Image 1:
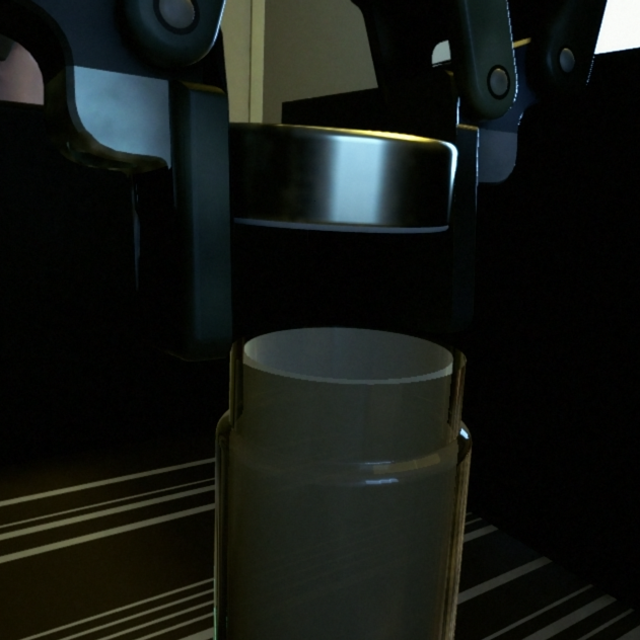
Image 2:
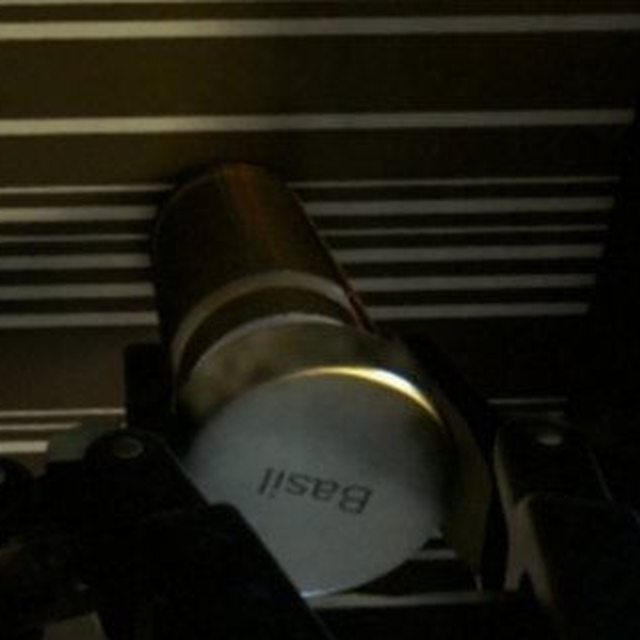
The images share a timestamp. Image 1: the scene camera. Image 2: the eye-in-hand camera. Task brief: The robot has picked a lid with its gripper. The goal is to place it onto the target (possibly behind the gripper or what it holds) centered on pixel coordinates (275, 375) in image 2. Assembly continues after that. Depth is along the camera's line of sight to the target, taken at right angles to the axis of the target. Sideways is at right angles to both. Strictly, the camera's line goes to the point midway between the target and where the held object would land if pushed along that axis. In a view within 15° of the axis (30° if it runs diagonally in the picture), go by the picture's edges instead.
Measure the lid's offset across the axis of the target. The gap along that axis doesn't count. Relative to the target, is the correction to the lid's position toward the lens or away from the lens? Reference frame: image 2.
Away from the lens
